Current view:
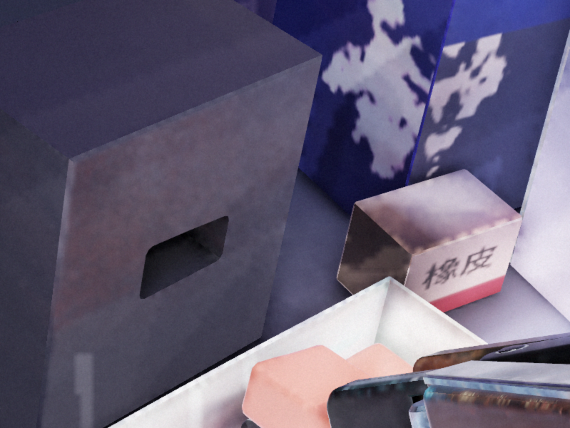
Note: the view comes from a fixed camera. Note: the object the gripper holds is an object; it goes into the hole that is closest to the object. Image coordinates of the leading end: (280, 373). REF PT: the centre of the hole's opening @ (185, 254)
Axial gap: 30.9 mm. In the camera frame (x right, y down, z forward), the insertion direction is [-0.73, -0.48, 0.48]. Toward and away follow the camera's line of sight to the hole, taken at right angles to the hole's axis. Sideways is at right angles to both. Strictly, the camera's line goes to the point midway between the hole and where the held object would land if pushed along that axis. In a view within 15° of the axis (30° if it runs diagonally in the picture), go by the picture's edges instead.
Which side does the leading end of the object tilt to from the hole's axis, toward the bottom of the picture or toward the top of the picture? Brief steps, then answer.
Leading end at (280, 373)
10 mm back along its center line: (318, 399)
If it were straight, that would be at (317, 402)
The difference has a component of 2.7 px toward the top of the picture
At about 5.22 px/mm, that's 2.7 / 5.22 = 0.5 mm
Its tail end leans asin(0.5 / 10) = 3° that way, so its leading end points toward the bottom of the picture
=> Down
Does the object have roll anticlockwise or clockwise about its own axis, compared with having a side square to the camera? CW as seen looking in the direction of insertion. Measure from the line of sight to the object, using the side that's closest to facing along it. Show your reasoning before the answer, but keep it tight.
Across its leading end, its midline runs from (273, 399) to (287, 348)
Square to the camera, that would run from (263, 399) to (296, 348)
So it's rolled about 34° anticlockwise
=> Anticlockwise
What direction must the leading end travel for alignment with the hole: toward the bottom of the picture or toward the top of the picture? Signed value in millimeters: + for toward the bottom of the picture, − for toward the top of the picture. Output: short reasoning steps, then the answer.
Leading end at (280, 373), hole at (185, 254)
Gap along the axis ≈ 30.9 mm
Pushed straight in, it lands at (171, 291)
Its miss has a component of 38.0 px toward the bottom of the picture
Scale that way ≈ 4.93 px/mm
Offset = 38.0 / 4.93 = 7.7 mm
=> -7.7
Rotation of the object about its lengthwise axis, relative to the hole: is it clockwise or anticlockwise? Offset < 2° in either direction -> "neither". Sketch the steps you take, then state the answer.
Across its leading end, its midline runs from (273, 399) to (287, 348)
Matched to the hole, that would run from (277, 397) to (283, 350)
So it's rolled about 11° clockwise
=> Clockwise
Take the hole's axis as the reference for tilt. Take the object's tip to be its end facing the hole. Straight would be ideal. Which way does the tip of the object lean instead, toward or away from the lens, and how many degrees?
Away from the lens, 4°
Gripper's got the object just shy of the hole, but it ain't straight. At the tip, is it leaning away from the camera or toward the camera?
Away
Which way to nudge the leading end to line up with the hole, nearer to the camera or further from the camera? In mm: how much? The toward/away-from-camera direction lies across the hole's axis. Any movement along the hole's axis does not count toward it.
Nearer, 4.4 mm
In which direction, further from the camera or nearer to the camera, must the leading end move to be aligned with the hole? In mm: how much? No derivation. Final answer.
Nearer, 4.4 mm
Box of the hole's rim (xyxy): [139, 216, 228, 298]
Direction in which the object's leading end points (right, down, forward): [-0.74, -0.42, 0.53]
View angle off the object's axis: 61°
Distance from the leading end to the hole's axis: 8.9 mm
